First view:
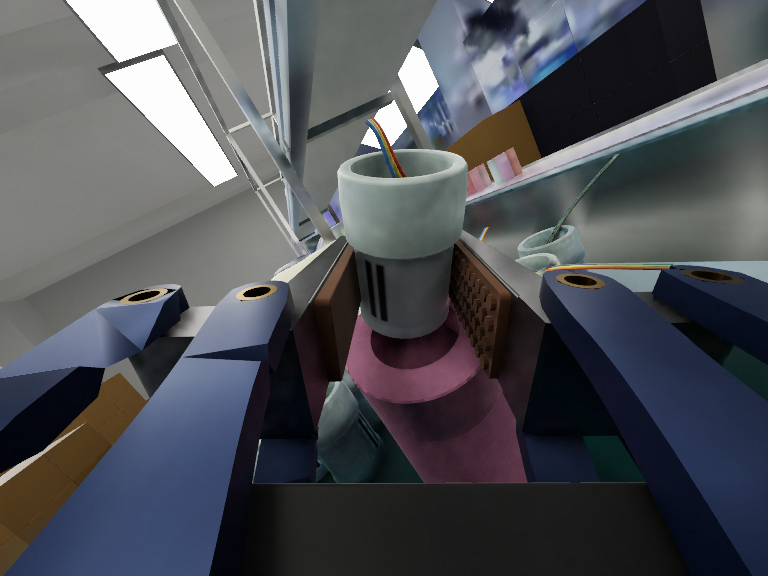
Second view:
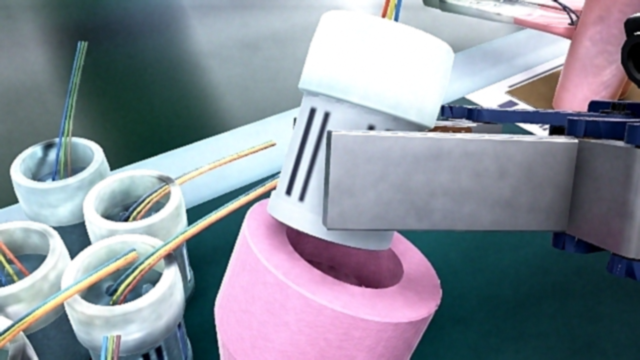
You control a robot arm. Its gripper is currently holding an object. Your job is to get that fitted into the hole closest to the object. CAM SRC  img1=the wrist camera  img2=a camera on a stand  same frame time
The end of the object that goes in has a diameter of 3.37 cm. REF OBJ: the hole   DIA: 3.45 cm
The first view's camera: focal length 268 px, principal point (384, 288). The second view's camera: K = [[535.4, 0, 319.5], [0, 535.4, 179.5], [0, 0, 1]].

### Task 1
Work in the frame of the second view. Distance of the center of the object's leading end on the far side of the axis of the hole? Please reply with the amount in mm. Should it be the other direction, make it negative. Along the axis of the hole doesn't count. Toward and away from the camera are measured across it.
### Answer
-4.2
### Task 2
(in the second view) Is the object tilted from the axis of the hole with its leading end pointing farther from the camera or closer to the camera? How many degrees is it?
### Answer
closer, 14 degrees
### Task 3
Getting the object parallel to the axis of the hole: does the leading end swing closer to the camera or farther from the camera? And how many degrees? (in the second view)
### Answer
farther, 14 degrees
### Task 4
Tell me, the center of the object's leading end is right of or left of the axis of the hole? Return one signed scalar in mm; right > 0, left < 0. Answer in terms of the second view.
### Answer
-6.5
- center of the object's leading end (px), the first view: (404, 306)
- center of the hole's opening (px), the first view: (413, 329)
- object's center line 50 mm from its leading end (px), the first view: (401, 171)
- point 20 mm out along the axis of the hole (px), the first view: (397, 290)
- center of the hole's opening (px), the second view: (345, 248)
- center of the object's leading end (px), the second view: (327, 228)
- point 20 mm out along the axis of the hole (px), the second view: (373, 185)
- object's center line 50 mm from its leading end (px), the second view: (385, 42)
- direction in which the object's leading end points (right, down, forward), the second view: [-0.29, 0.95, 0.11]
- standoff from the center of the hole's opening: 5.5 mm
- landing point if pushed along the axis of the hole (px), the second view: (320, 245)
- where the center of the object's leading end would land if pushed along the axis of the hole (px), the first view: (407, 316)
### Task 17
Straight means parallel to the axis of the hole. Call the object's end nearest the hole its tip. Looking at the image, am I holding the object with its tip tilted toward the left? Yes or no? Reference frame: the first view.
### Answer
Yes
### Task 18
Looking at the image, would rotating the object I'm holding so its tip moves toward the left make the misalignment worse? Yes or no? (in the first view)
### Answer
Yes
